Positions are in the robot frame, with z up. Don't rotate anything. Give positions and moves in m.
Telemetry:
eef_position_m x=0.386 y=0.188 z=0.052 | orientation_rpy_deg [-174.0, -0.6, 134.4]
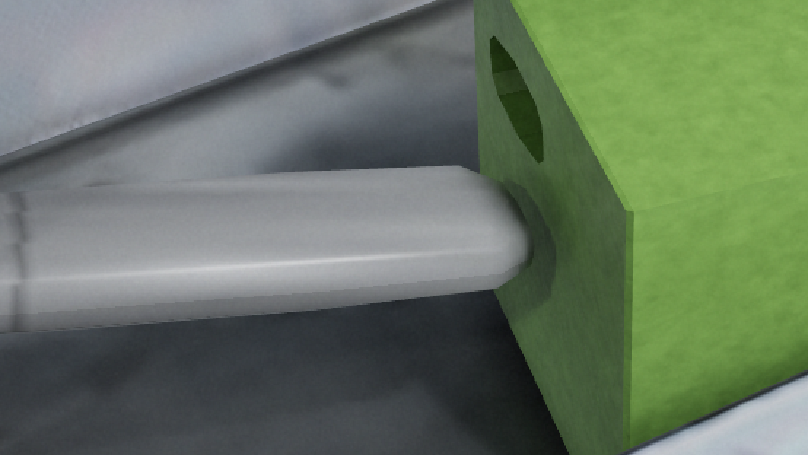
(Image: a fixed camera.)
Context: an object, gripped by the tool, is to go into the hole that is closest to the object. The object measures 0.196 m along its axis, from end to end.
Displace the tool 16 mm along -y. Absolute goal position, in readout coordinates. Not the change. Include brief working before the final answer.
Now at x=0.386 y=0.188 z=0.052
Move by x=0.000 y=-0.016 z=0.000
x: 0.386 + 0.000 = 0.386
y: 0.188 - 0.016 = 0.172
z: 0.052 + 0.000 = 0.052
Answer: x=0.386 y=0.172 z=0.052
